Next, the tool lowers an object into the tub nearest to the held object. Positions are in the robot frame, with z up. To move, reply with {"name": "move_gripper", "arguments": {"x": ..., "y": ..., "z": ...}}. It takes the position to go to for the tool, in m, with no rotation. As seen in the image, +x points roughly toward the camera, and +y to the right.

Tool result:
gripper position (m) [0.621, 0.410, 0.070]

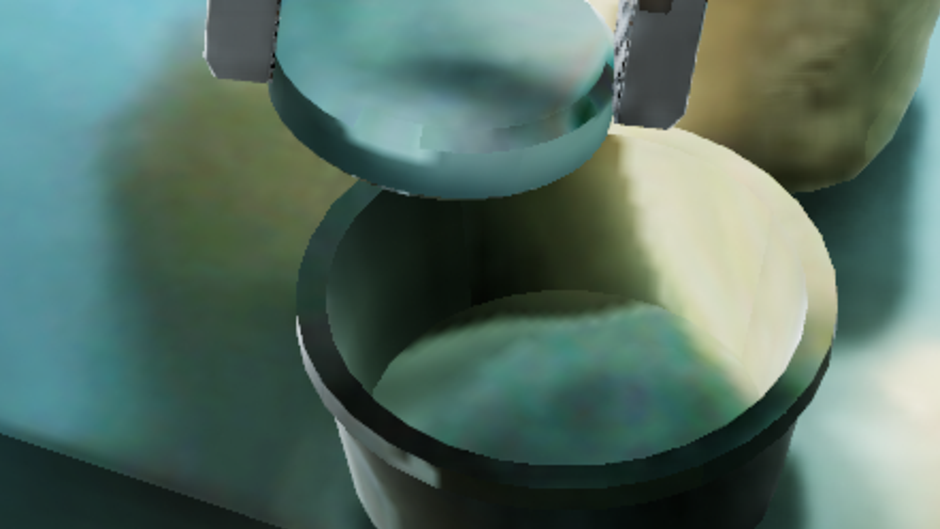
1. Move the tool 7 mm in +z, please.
{"name": "move_gripper", "arguments": {"x": 0.621, "y": 0.410, "z": 0.077}}
